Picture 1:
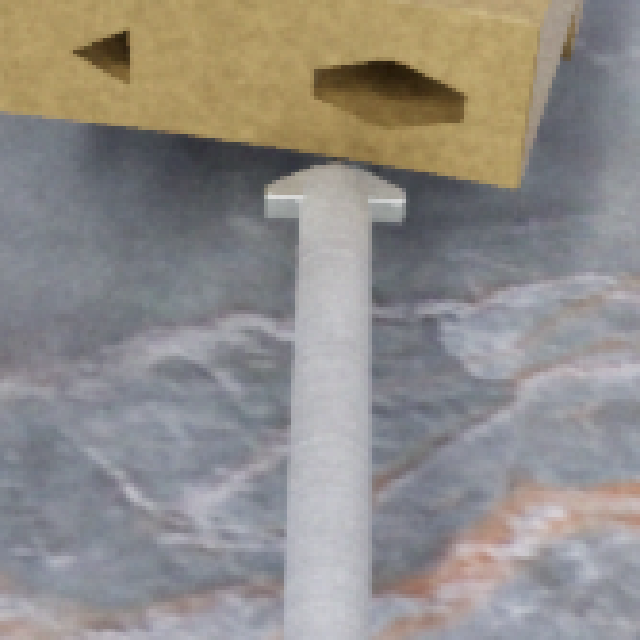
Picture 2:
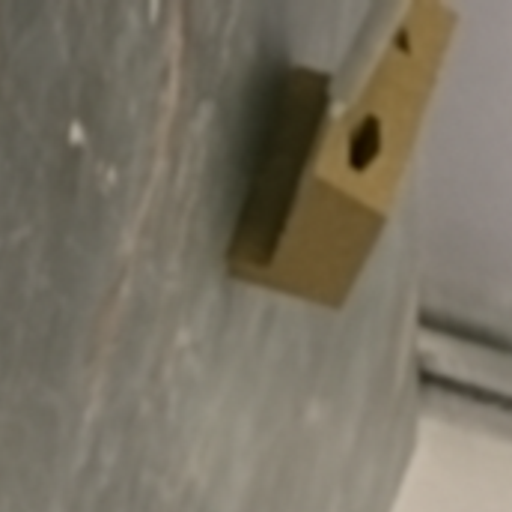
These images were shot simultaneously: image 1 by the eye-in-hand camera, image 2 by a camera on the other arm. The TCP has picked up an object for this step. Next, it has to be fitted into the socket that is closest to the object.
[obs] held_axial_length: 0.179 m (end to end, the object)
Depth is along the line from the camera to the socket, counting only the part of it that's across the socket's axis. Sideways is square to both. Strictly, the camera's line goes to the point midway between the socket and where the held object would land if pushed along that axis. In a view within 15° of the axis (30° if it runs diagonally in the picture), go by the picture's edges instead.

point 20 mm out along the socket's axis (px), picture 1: [342, 203]
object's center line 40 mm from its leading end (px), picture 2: [378, 24]

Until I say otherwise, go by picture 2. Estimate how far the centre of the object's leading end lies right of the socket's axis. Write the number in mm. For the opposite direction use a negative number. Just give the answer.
-9.5
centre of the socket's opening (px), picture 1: [388, 94]
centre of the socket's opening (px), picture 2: [364, 142]
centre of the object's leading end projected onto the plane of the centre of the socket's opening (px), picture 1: [342, 159]

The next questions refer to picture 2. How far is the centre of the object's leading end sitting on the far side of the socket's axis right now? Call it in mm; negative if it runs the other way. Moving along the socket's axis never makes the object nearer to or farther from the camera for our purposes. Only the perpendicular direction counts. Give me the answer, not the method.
+3.5

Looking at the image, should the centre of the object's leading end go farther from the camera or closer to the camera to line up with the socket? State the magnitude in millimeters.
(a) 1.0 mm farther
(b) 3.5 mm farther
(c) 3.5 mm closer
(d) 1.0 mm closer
c
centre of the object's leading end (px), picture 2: [339, 98]
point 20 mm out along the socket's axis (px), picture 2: [389, 90]
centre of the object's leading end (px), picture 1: [335, 175]
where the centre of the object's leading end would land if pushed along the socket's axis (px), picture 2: [335, 106]

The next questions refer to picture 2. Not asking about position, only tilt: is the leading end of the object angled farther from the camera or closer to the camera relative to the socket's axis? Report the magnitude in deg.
farther, 13 degrees

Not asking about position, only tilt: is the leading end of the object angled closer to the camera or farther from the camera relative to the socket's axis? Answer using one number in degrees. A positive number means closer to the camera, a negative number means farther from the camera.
-13
